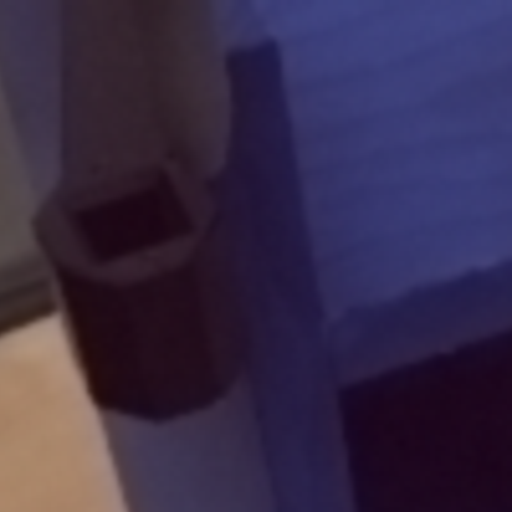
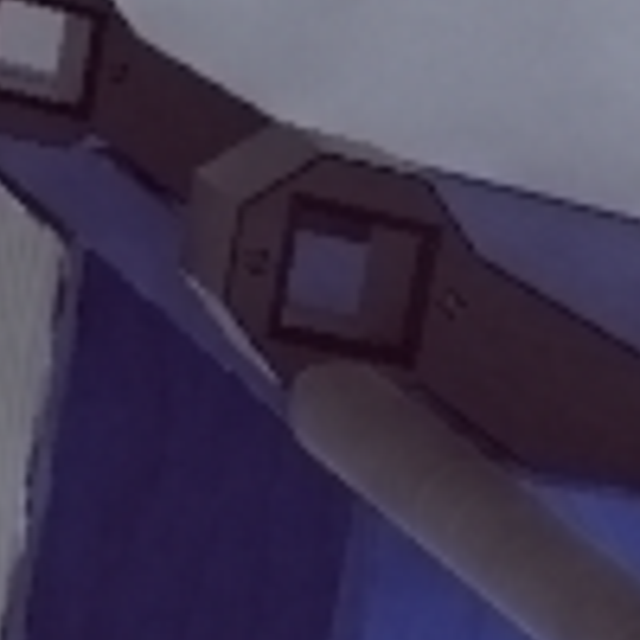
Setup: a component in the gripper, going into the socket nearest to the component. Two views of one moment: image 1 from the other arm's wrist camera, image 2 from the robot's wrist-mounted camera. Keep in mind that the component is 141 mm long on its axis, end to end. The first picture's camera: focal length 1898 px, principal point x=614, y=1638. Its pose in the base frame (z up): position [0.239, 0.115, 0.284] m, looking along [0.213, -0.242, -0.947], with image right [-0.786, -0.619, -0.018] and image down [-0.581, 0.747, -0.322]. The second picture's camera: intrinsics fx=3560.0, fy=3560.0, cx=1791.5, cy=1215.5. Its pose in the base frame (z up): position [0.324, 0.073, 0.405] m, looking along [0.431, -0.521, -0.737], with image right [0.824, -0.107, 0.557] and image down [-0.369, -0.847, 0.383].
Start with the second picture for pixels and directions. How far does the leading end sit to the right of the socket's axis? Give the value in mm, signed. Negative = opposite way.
-3.6

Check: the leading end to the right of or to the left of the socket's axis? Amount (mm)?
3.6 mm left

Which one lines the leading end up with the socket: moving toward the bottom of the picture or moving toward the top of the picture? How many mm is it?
5.4 mm up

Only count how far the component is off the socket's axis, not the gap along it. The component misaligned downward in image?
Yes

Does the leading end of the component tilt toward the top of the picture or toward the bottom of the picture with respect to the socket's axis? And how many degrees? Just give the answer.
5° up

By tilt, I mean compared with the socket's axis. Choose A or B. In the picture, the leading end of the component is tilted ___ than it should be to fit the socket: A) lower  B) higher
B
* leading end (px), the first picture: x=203, y=169
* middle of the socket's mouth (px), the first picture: x=127, y=213
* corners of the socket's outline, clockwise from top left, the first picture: x=65, y=197, x=157, y=168, x=189, y=230, x=96, y=259
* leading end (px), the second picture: x=318, y=391
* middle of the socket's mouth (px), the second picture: x=354, y=283
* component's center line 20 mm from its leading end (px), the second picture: x=448, y=496
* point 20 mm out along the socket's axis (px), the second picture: x=448, y=352
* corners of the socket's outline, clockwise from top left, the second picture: x=299, y=202, x=432, y=235, x=406, y=361, x=274, y=331
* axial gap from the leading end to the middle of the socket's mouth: 2.4 mm
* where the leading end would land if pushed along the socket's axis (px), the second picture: x=308, y=383
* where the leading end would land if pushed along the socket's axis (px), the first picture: x=209, y=201
